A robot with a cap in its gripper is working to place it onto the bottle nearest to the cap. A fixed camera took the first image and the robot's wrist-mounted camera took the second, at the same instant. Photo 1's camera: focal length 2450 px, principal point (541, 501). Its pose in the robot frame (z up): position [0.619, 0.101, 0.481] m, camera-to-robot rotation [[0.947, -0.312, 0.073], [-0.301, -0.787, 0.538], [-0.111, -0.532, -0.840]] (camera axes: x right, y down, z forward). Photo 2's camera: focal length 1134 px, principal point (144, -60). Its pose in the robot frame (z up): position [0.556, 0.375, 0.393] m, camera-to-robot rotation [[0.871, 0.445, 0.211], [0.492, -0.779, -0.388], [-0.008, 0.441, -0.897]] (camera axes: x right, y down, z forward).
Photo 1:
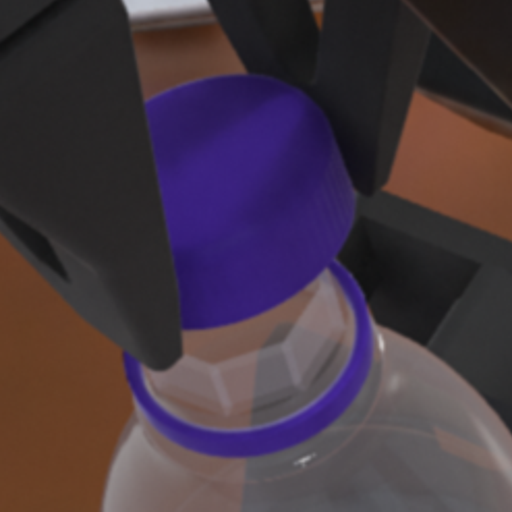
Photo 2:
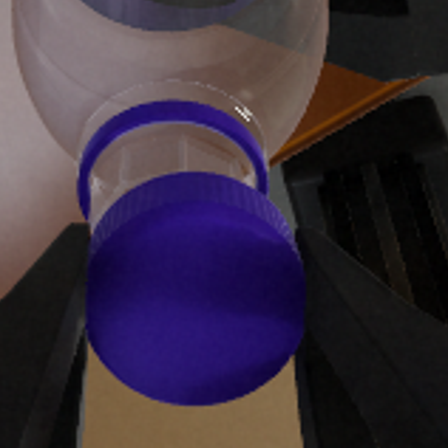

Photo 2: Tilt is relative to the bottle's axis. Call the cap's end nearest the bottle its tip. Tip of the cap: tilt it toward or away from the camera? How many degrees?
Toward, 12°
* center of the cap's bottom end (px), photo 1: (229, 235)
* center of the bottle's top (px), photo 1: (226, 285)
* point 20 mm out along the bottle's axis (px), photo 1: (185, 171)
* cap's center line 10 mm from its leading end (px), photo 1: (197, 169)
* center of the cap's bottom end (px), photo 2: (192, 267)
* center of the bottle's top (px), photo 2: (173, 235)
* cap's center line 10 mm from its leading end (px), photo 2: (195, 307)
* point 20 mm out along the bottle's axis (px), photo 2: (175, 340)
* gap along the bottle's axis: 6.6 mm
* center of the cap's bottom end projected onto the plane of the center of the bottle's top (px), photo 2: (190, 235)
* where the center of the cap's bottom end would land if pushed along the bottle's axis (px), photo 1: (242, 271)
